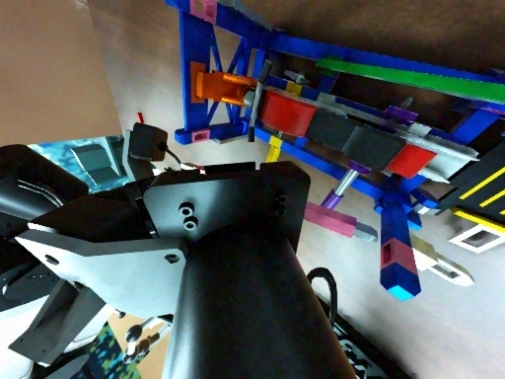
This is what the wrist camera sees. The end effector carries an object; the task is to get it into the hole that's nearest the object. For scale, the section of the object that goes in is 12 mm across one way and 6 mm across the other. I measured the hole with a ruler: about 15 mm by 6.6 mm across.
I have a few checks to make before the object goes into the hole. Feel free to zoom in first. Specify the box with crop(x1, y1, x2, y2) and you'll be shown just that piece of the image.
crop(300, 170, 440, 310)
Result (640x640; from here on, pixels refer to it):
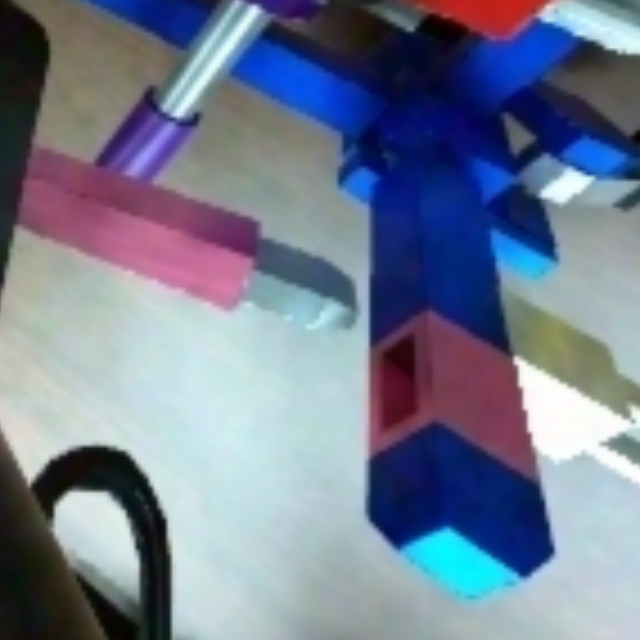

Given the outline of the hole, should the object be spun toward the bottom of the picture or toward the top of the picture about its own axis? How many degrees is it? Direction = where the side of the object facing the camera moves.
10 deg down

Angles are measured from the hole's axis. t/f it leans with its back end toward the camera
false

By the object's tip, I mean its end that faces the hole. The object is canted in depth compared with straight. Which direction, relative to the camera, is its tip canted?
Toward the camera

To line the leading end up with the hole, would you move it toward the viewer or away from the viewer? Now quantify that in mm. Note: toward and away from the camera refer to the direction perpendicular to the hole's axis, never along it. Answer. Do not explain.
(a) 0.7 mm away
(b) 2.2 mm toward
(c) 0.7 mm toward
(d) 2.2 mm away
d

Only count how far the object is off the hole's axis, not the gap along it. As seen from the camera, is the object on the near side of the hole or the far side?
near
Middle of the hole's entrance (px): (398, 382)
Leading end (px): (352, 305)
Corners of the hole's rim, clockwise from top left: (381, 356), (415, 333), (418, 411), (380, 434)
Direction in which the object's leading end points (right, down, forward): [0.82, 0.30, -0.49]
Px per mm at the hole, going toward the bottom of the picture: 7.1
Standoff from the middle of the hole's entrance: 10.5 mm
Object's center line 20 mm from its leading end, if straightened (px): (216, 222)
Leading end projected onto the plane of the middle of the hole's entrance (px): (432, 353)
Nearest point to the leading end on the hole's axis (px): (322, 334)
